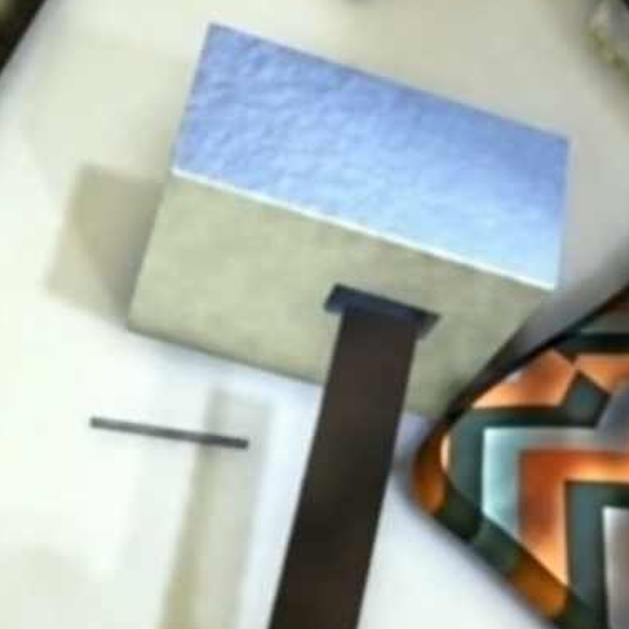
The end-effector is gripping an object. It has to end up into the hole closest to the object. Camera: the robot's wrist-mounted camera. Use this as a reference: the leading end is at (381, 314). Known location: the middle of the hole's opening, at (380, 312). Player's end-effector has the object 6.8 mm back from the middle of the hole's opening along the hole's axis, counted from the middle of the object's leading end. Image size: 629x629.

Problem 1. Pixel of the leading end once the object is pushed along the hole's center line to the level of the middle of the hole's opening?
(388, 272)
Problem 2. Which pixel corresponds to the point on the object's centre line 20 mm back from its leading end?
(352, 450)
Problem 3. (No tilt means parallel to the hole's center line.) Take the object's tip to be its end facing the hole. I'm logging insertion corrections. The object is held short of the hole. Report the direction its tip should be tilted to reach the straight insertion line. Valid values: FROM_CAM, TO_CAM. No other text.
FROM_CAM
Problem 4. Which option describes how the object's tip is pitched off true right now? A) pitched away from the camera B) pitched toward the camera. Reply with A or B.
B
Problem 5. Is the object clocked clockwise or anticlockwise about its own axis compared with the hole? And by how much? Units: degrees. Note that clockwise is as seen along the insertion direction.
1° anticlockwise
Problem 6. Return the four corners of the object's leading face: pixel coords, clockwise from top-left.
(347, 299), (420, 321), (415, 328), (342, 306)
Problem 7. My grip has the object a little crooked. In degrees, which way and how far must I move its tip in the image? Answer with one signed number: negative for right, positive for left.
2°
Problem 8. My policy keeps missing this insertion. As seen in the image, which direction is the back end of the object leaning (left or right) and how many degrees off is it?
Left, 2 degrees
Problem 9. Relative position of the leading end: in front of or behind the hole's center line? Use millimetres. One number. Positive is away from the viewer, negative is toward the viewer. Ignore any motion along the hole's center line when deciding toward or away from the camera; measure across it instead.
-10.0
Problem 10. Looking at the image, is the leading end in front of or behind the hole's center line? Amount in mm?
10.0 mm in front
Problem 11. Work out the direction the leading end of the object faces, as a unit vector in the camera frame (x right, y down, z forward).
[0.22, -0.93, 0.30]
